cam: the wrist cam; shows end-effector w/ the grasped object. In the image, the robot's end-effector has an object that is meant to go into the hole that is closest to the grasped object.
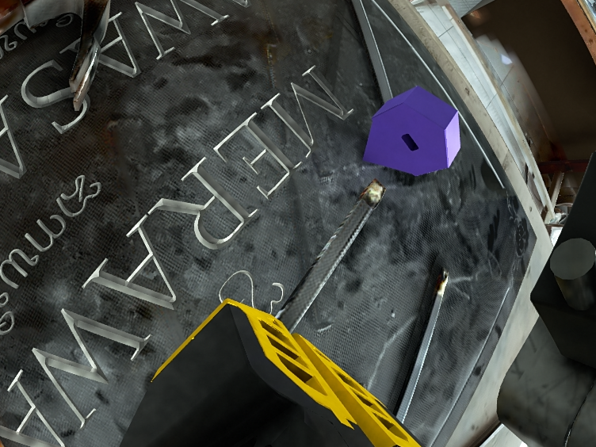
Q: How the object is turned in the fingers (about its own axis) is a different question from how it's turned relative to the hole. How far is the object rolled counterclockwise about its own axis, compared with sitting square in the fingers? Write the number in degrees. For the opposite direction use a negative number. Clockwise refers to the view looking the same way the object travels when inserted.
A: 2.9

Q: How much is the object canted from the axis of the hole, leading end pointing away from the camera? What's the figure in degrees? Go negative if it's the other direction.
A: -7.9

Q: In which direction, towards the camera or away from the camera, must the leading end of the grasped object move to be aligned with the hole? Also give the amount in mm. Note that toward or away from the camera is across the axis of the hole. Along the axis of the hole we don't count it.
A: 5 mm away

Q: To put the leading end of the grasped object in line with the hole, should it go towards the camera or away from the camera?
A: away

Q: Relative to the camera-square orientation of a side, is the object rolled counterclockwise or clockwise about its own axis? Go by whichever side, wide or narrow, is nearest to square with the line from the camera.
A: clockwise
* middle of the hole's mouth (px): (409, 142)
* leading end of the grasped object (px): (380, 183)
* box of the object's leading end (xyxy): [374, 177, 386, 189]
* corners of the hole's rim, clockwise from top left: (400, 136), (408, 133), (419, 148), (411, 151)
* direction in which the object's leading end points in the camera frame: [0.56, -0.81, 0.19]
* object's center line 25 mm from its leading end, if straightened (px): (346, 228)
